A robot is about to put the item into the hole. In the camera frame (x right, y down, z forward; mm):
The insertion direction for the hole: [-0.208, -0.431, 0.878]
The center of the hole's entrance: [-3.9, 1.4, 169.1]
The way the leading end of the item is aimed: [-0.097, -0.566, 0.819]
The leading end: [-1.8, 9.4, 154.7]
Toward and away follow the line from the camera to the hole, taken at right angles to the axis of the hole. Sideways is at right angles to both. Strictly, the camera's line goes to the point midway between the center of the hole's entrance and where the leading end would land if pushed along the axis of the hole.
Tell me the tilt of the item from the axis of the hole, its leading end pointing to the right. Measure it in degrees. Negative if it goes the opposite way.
9

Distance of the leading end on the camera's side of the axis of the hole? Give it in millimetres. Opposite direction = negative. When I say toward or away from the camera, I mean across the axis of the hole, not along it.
-0.3

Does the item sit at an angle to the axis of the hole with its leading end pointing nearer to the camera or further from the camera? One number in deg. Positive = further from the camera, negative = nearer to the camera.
-6

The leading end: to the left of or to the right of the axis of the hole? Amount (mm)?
left, 1.5 mm
